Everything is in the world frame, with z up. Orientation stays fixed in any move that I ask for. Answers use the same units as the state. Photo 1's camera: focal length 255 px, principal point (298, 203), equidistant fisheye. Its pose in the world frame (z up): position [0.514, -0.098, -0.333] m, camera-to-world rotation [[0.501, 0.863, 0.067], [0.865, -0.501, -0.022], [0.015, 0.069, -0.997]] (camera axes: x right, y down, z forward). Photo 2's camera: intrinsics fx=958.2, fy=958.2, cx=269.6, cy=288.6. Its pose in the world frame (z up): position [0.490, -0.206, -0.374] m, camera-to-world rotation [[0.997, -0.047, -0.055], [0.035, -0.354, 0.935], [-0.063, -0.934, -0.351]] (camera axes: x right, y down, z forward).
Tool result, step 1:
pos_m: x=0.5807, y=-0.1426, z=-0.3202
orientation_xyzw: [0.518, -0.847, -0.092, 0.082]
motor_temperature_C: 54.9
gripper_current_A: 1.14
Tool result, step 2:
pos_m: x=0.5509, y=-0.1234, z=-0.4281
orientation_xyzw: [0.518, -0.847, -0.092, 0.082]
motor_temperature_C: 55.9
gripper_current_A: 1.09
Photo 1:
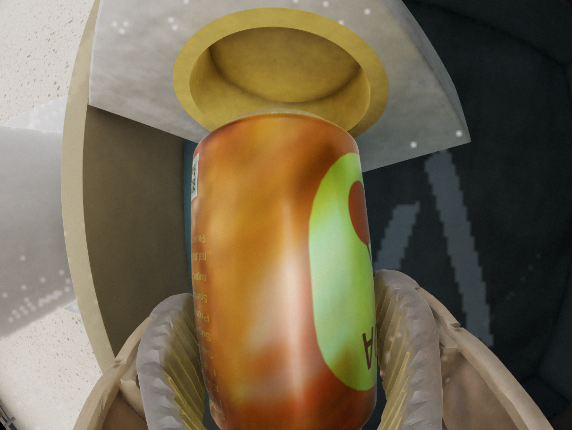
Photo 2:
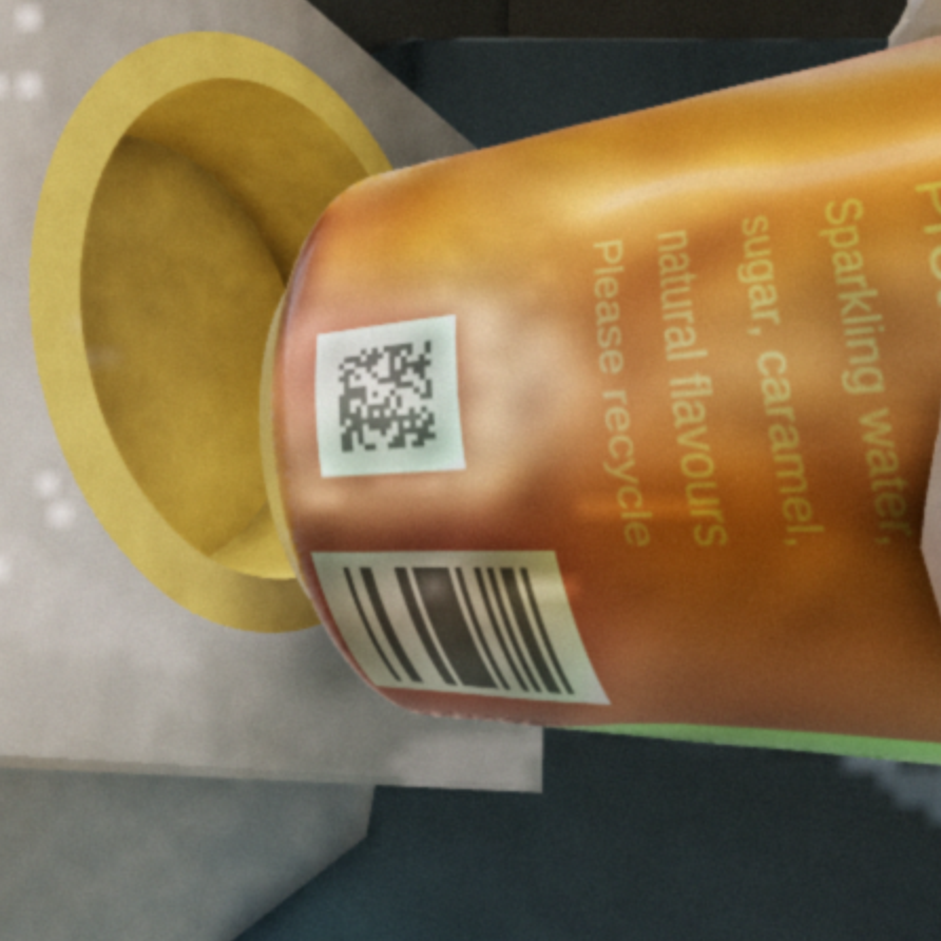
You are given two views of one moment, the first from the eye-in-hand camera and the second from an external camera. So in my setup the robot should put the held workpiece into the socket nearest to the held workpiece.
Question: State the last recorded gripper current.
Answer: 1.09 A
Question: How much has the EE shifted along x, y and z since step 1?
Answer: x=-0.0298, y=0.0192, z=-0.1079
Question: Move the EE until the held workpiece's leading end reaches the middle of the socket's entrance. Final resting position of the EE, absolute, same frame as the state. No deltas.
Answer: x=0.5413, y=-0.1155, z=-0.4143
